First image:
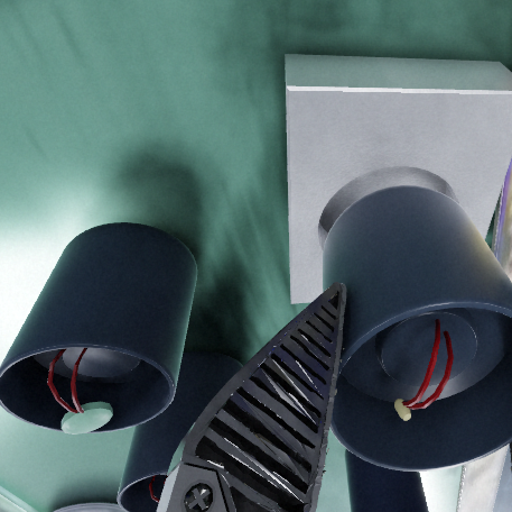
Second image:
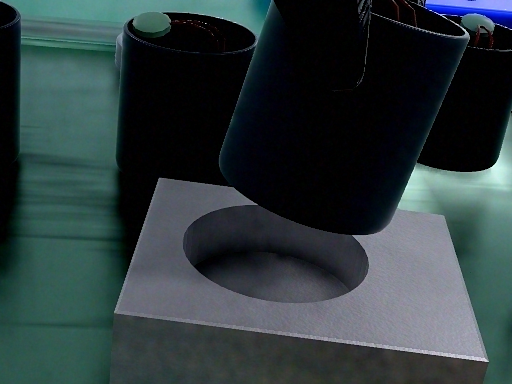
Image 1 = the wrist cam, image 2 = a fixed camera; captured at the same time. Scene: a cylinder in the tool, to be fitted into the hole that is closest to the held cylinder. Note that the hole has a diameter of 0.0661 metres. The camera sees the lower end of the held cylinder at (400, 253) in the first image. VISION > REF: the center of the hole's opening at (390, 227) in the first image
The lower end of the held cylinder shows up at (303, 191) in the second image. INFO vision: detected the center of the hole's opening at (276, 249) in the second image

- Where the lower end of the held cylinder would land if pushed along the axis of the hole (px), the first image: (388, 216)
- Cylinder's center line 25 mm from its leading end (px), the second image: (328, 125)
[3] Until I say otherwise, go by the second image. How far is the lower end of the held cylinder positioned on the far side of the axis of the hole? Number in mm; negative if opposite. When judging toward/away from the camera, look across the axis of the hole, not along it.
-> +2.1
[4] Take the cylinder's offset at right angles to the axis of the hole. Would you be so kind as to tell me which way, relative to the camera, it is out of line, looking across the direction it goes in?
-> Away from the camera
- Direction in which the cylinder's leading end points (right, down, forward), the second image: [-0.32, 0.88, 0.36]
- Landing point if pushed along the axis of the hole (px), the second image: (293, 249)
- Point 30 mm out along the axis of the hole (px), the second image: (288, 173)
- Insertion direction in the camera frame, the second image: [-0.12, 0.89, 0.45]
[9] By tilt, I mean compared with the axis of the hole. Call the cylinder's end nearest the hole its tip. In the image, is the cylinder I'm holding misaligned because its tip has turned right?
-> No
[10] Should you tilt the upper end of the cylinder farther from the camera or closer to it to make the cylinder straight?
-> closer
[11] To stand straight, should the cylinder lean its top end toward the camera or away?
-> toward
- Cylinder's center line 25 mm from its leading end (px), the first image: (411, 292)
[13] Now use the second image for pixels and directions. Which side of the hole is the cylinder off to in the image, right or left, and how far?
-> Right, 6.1 mm
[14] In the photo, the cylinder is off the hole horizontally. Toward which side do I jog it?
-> The left side
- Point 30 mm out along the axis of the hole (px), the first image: (406, 276)
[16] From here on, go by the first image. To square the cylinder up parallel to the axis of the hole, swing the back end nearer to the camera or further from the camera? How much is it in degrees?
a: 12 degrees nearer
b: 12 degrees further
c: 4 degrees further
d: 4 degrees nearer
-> b
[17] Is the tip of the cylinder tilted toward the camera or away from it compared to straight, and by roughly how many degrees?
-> Away from the camera, 12°
